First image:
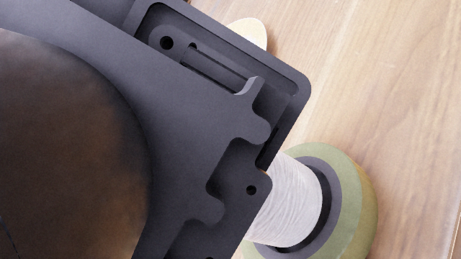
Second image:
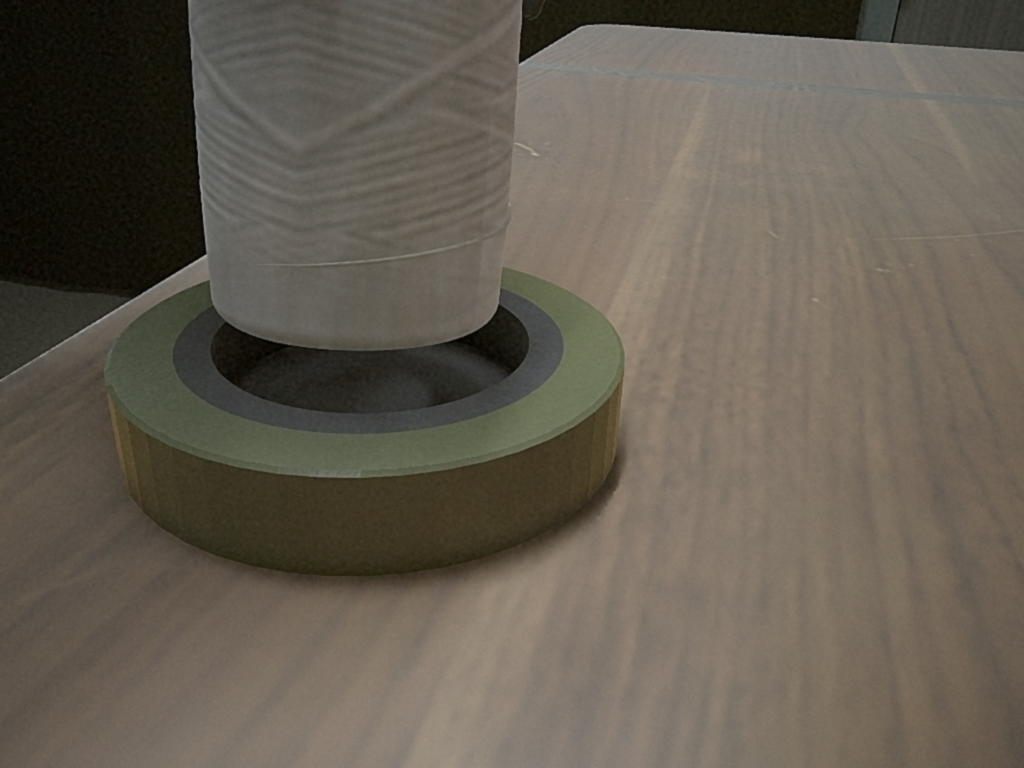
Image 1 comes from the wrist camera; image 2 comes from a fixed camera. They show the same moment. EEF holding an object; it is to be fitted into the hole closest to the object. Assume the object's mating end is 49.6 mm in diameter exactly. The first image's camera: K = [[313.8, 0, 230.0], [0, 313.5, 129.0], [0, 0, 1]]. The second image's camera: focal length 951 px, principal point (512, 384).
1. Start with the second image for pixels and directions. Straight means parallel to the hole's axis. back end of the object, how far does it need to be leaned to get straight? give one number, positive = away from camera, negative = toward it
-7°
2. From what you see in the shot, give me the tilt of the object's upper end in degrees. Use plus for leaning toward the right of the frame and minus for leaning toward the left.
2°
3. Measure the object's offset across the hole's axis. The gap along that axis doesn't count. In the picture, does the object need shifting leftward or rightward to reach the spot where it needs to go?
It needs shifting rightward.
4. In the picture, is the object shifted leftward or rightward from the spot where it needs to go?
It's shifted leftward.
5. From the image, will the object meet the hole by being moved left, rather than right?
No
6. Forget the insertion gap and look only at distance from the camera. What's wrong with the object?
Too far from the camera.
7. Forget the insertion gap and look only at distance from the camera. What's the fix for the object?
Move it toward the camera.
